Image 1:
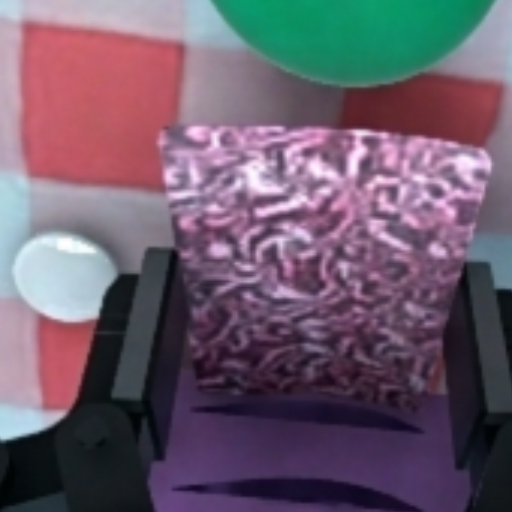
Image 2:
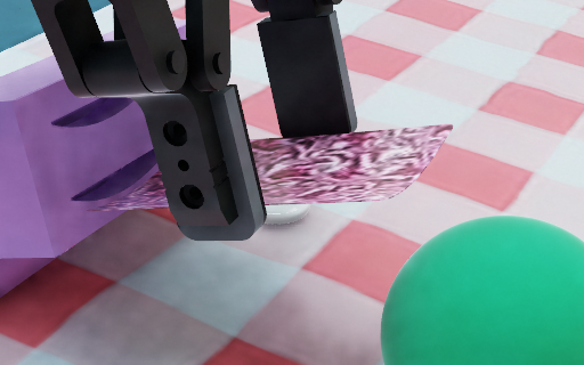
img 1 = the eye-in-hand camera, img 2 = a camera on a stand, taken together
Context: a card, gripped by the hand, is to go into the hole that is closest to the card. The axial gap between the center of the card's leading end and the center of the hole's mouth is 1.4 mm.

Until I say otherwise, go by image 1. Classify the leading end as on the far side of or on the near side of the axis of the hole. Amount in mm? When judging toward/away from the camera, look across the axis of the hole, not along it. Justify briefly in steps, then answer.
Image 1: leading end at (310, 399), hole at (307, 411)
Image 2: leading end at (139, 180), hole at (134, 172)
Let g be the gap along the axis, d the offset away from image 1's camera, and s the offset to the right in image 1
s ≈ 0.4 mm
In image 1 it looks 3.0 mm out along the axis: 0.5 g + 0.87 d = 3.0
In image 2 it looks 1.4 mm out along the axis: 0.81 g + 0.19 d - 0.55 s = 1.4
Solving: g = 1.4 mm, d = 2.7 mm
Answer: 2.7 mm to the far side
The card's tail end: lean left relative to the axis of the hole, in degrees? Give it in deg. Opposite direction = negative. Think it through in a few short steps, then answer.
Leading end at (310, 399)
50 mm back along its center line: (317, 272)
If it were straight, that would be at (320, 272)
The difference has a component of 2.7 px left
At about 4.92 px/mm, that's 2.7 / 4.92 = 0.5 mm
Its tail end leans asin(0.5 / 50) = 1° that way, so its leading end points right
Answer: 1
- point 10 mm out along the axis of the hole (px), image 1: (309, 390)
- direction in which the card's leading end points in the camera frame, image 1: [-0.05, 0.64, 0.77]
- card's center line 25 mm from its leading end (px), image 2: (214, 176)
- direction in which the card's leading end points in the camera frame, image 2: [-0.89, 0.05, 0.46]
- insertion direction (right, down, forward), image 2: [-0.88, 0.04, 0.47]
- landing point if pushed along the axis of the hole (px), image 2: (135, 181)
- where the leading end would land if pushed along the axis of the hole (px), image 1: (309, 401)
